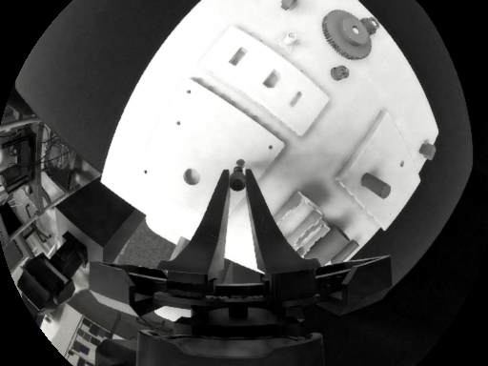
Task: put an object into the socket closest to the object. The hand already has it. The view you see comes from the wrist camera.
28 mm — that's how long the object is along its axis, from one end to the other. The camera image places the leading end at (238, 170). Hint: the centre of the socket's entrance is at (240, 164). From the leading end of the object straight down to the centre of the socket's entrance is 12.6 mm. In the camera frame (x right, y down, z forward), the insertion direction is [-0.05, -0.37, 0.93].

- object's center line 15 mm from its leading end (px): (237, 176)
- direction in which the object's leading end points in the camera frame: [-0.02, -0.41, 0.91]
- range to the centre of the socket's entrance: 16.1 cm
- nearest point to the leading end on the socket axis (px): (241, 167)
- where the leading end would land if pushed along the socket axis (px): (237, 165)
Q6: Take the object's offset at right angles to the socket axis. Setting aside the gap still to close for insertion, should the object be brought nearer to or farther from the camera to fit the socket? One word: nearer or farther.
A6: nearer
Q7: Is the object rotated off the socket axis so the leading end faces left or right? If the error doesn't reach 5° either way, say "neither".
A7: neither
